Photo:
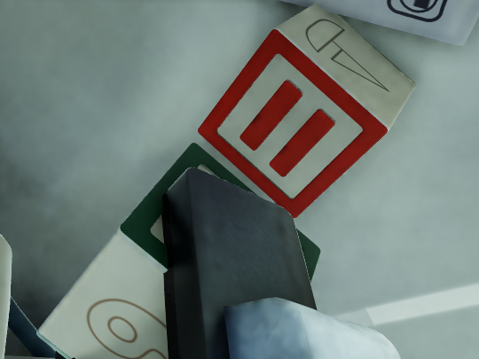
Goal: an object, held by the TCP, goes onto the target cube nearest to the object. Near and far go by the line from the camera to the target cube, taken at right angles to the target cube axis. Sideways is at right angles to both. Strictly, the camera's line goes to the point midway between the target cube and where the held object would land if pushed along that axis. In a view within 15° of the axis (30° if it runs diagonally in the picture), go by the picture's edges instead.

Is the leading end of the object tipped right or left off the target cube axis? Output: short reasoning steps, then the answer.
Leading end at (210, 244)
30 mm back along its center line: (147, 347)
If it were straight, that would be at (128, 339)
The difference has a component of 19.5 px right
At about 6.56 px/mm, that's 19.5 / 6.56 = 3.0 mm
Its rear end leans asin(3.0 / 30) = 6° that way, so its leading end points left
So: Left
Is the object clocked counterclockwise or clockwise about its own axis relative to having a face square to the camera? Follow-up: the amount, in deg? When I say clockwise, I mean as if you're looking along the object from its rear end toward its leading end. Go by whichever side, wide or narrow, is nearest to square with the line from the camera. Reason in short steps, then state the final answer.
Across its leading end, its midline runs from (150, 194) to (269, 293)
Square to the camera, that would run from (144, 204) to (277, 285)
So it's rolled about 11° clockwise
So: Clockwise, 11 degrees
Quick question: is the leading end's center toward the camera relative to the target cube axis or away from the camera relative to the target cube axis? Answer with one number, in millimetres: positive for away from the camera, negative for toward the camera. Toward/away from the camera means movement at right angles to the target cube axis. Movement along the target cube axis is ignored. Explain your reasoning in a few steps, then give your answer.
Leading end at (210, 244), target cube at (284, 131)
Gap along the axis ≈ 25.9 mm
Pushed straight on, it lands at (259, 187)
Its miss has a component of 59.0 px away from the camera
Scale that way ≈ 4.14 px/mm
Offset = 59.0 / 4.14 = 14.3 mm
So: 14.3
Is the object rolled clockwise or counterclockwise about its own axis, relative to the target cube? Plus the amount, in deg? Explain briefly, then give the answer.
Across its leading end, its midline runs from (150, 194) to (269, 293)
Matched to the target cube, that would run from (149, 195) to (270, 292)
So it's rolled about 1° clockwise
So: Clockwise, 1 degree
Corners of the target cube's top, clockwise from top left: (273, 25), (390, 130), (294, 221), (194, 132)
